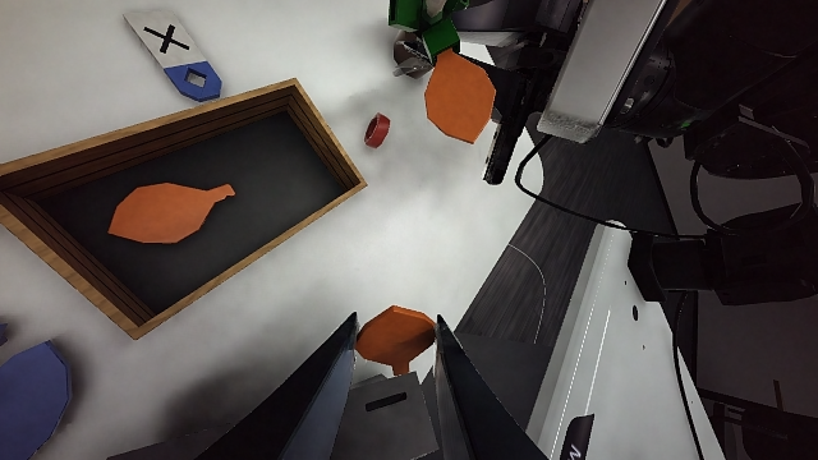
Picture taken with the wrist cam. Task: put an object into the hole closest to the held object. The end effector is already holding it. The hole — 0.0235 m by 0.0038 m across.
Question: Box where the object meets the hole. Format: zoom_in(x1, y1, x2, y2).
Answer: zoom_in(330, 270, 490, 430)
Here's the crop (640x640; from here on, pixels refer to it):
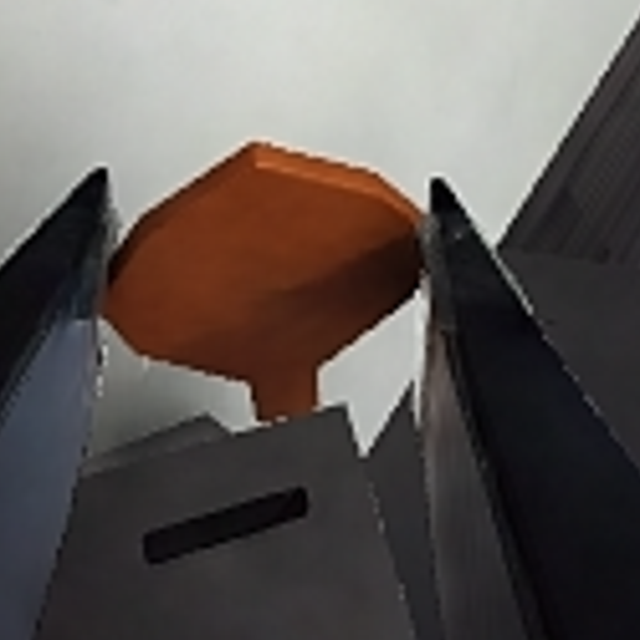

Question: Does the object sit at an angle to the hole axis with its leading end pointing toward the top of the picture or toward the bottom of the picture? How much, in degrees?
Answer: 1° down

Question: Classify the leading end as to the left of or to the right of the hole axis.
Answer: right

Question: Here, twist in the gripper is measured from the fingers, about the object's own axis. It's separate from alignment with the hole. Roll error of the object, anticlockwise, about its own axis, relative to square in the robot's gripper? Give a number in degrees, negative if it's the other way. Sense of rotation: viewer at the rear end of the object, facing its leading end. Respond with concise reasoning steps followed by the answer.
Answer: Across its leading end, its midline runs from (254, 412) to (318, 398)
Square in the fingers, that would run from (254, 404) to (319, 406)
So it's rolled about 12° anticlockwise
=> 12

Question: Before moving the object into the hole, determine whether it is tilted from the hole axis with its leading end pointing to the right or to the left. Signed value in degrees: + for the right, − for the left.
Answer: 15

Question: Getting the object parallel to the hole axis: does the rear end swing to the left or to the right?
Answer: right

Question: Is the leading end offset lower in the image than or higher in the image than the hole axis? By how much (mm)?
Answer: 6.0 mm higher

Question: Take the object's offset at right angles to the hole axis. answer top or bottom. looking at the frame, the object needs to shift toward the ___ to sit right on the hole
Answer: bottom

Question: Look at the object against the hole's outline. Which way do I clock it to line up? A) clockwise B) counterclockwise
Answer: B

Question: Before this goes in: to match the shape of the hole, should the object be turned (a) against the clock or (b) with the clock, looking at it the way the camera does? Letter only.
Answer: a
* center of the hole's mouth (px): (228, 524)
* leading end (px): (286, 405)
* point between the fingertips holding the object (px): (272, 212)
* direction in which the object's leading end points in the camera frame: [0.03, 0.75, 0.66]
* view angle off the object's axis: 19°
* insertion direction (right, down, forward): [-0.24, 0.72, 0.66]
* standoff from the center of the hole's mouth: 29.1 mm
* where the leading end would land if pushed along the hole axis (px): (242, 475)
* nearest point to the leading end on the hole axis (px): (272, 459)
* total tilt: 15°
